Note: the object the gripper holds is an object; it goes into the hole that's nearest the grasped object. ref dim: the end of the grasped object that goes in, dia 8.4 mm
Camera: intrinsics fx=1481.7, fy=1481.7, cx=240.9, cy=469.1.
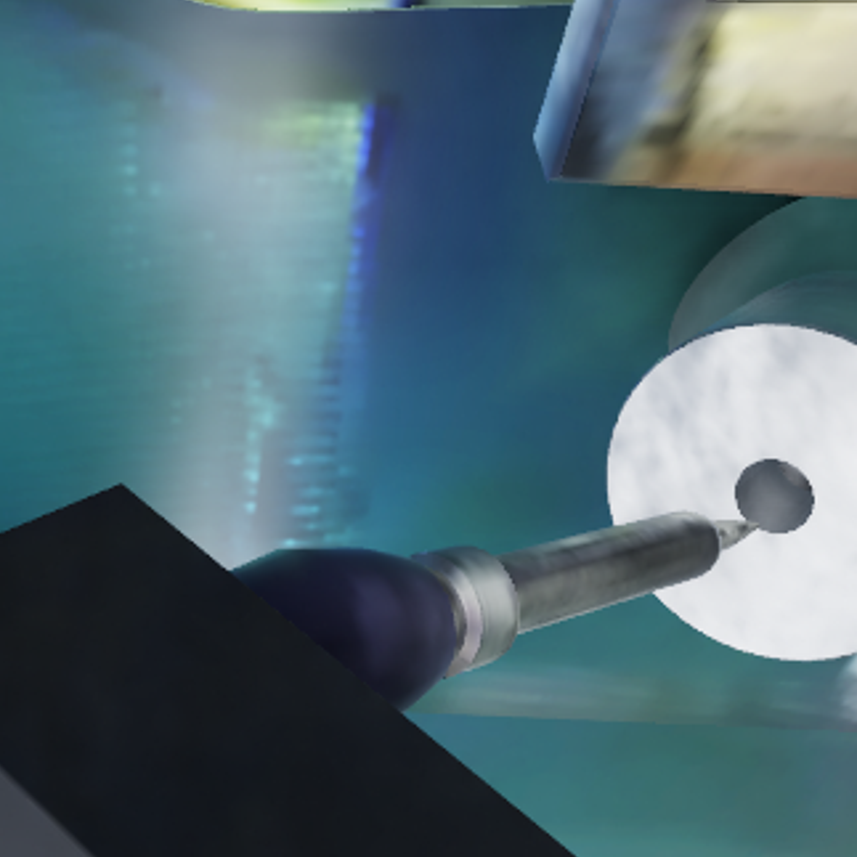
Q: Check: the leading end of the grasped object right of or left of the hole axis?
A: Left
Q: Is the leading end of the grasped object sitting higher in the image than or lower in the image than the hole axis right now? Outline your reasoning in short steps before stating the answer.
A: Leading end at (755, 525), hole at (773, 496)
Gap along the axis ≈ 1.5 mm
Pushed straight in, it lands at (759, 522)
Its miss has a component of 27.9 px down in the image
Scale that way ≈ 7.26 px/mm
Offset = 27.9 / 7.26 = 3.8 mm
=> Lower
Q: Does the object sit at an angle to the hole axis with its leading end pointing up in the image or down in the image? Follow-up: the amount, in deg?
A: Down, 7°
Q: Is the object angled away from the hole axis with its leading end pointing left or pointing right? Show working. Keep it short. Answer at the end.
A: Leading end at (755, 525)
50 mm back along its center line: (523, 589)
If it were straight, that would be at (606, 675)
The difference has a component of 96.5 px left
At about 9.25 px/mm, that's 96.5 / 9.25 = 10.4 mm
Its back end leans asin(10.4 / 50) = 12° that way, so its leading end points right
=> Right
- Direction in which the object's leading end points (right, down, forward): [0.73, -0.11, 0.68]
